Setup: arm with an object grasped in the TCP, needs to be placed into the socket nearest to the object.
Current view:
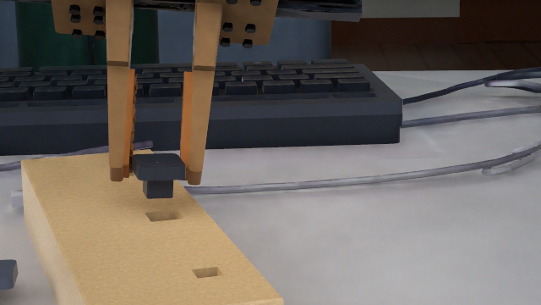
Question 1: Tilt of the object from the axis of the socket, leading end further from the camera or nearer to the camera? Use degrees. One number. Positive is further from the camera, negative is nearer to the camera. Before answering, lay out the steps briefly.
Leading end at [157, 194]
10 mm back along its center line: [158, 164]
If it were straight, that would be at [156, 164]
The difference has a component of 0.3 px nearer to the camera
At about 0.78 px/mm, that's 0.3 / 0.78 = 0.4 mm
Its upper end leans asin(0.4 / 10) = 2° that way, so its leading end points further from the camera
So: 2

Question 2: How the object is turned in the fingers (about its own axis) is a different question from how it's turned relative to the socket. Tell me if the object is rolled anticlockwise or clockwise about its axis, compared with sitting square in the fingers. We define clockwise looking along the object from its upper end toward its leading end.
anticlockwise

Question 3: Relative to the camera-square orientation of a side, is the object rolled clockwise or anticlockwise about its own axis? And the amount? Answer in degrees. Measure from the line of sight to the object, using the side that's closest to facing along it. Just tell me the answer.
anticlockwise, 12°
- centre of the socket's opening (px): [164, 215]
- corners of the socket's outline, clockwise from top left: [144, 212], [176, 209], [184, 218], [151, 221]
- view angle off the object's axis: 72°

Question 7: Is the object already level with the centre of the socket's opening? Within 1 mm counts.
no
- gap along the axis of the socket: 7.8 mm
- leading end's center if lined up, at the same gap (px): [163, 192]
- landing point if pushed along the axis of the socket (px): [158, 217]
